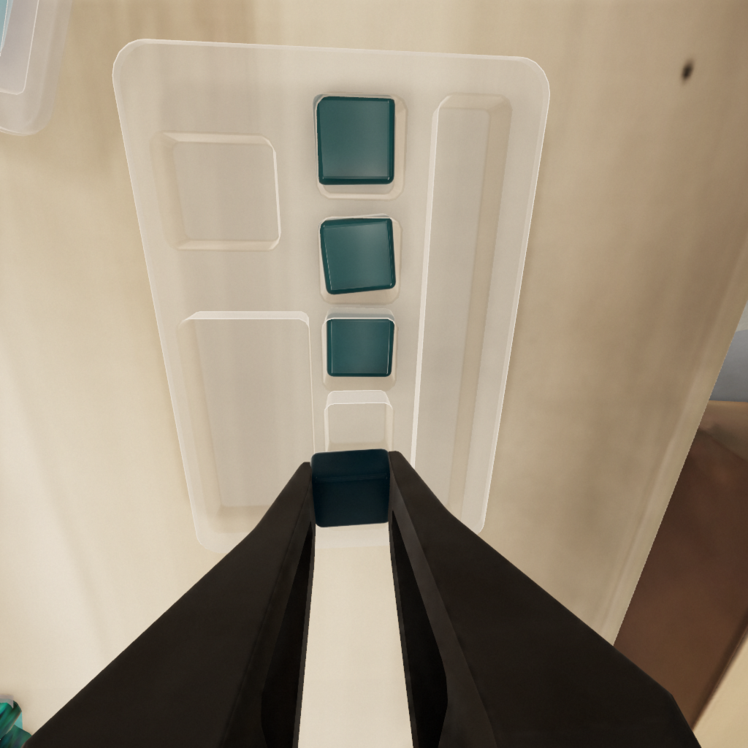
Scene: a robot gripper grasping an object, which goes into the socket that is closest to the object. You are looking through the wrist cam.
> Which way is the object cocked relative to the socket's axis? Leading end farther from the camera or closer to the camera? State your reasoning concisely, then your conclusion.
Leading end at [351, 474]
10 mm back along its center line: [352, 504]
If it were straight, that would be at [352, 498]
The difference has a component of 6.3 px farther from the camera
At about 3.19 px/mm, that's 6.3 / 3.19 = 2.0 mm
Its rear end leans asin(2.0 / 10) = 12° that way, so its leading end points closer to the camera
Answer: Closer
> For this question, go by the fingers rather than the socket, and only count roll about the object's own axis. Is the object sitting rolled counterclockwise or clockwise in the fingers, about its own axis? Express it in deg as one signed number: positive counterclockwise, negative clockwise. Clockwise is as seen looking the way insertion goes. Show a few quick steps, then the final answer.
Across its leading end, its midline runs from [313, 476] to [388, 471]
Square in the fingers, that would run from [313, 475] to [388, 472]
So it's rolled about 1° counterclockwise
Answer: 1
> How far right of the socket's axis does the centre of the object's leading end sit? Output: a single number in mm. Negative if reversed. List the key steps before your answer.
Leading end at [351, 474], socket at [358, 435]
Gap along the axis ≈ 23.8 mm
Pushed straight in, it lands at [348, 429]
Its miss has a component of 9.6 px left
Scale that way ≈ 3.1 px/mm
Offset = 9.6 / 3.1 = 3.1 mm
Answer: -3.1
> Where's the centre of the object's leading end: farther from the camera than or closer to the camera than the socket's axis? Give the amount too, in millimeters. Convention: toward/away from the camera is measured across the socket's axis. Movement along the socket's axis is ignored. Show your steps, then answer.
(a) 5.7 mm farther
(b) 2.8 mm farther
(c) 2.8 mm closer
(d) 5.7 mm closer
Leading end at [351, 474], socket at [358, 435]
Gap along the axis ≈ 23.8 mm
Pushed straight in, it lands at [348, 429]
Its miss has a component of 7.5 px closer to the camera
Scale that way ≈ 2.68 px/mm
Offset = 7.5 / 2.68 = 2.8 mm
Answer: c
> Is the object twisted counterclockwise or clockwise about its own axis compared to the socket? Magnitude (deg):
3 degrees counterclockwise
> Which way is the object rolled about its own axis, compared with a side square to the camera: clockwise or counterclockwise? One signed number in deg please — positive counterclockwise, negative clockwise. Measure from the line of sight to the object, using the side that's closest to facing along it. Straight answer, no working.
0
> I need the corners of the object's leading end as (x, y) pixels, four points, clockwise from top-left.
[310, 449], [388, 444], [387, 496], [316, 500]
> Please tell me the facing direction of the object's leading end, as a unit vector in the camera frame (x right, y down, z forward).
[-0.08, -0.57, 0.82]
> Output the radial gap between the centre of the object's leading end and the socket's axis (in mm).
4.2
